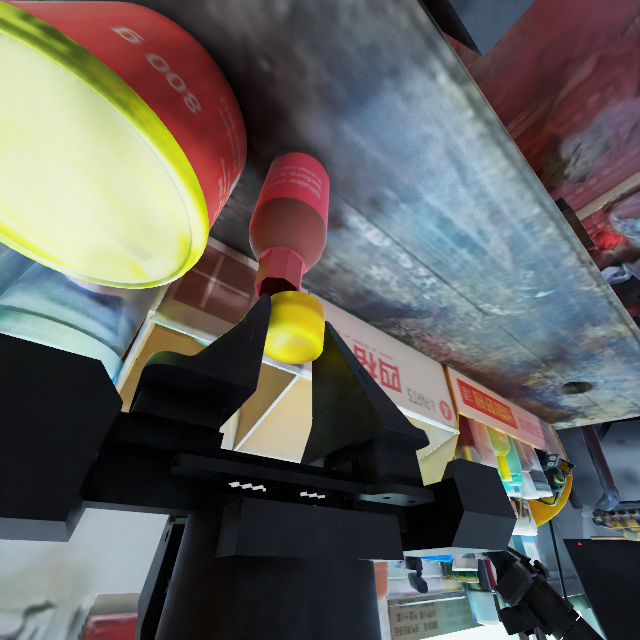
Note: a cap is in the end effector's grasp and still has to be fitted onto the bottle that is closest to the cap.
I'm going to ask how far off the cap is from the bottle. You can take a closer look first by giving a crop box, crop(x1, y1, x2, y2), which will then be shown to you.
crop(220, 210, 390, 380)
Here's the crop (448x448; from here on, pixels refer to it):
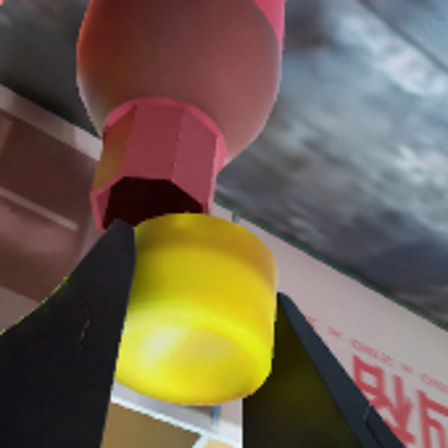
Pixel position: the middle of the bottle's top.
(150, 216)
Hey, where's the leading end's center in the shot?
(199, 261)
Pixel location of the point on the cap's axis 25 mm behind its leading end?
(183, 360)
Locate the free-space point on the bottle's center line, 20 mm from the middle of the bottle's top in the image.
(137, 284)
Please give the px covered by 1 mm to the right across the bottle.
4.4
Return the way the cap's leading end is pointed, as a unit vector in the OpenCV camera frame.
[0.07, -0.79, 0.61]
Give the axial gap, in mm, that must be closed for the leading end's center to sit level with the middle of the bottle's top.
15 mm
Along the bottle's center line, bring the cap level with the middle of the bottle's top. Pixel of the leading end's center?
(206, 210)
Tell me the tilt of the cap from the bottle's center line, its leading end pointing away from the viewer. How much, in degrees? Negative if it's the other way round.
0
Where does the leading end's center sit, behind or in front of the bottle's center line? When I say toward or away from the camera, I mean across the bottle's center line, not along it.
In front
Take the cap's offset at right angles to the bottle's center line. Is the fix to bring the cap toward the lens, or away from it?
Away from the lens, 5 mm.
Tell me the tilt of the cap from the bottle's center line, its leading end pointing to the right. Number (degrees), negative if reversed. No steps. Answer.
1
